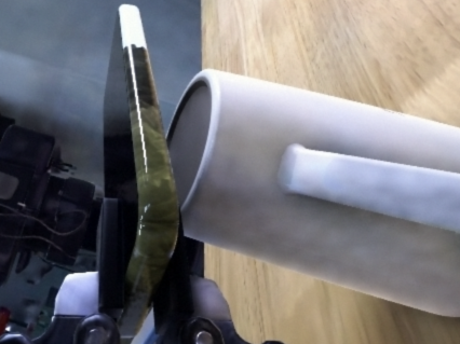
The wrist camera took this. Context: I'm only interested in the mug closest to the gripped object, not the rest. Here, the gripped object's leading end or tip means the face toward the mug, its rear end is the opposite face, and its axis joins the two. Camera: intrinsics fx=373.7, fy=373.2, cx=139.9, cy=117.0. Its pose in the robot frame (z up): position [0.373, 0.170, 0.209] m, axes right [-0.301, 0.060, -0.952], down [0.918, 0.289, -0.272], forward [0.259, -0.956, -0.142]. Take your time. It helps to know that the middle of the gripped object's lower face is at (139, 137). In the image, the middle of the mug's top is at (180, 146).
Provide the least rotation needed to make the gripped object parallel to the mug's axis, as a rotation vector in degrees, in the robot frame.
[5, -10, 0]
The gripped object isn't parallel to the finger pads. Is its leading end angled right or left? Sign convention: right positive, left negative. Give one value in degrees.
88
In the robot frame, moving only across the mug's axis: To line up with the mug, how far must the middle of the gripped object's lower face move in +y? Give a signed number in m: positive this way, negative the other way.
0.017
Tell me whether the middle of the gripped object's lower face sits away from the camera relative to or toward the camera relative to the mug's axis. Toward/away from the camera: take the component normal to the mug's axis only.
Away
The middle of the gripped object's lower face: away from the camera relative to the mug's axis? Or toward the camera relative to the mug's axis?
Away
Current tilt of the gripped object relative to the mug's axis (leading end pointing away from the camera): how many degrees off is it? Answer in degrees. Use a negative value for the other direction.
2
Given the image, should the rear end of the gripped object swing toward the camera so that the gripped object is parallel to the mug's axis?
No
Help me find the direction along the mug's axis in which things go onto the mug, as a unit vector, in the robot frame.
[0.00, 0.00, -1.00]
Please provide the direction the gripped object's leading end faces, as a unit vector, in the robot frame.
[-0.17, -0.09, -0.98]
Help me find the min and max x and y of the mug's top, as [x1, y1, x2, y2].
[154, 68, 215, 228]
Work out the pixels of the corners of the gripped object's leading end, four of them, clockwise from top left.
(140, 2), (189, 226), (139, 341), (120, 104)
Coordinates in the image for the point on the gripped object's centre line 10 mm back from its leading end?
(118, 136)
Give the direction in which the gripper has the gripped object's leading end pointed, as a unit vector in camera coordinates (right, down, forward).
[0.98, 0.09, 0.18]
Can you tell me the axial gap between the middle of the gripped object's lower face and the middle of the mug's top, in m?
0.015 m
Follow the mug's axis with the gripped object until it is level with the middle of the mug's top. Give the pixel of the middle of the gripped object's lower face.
(170, 146)
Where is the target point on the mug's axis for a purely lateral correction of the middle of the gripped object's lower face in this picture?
(146, 137)
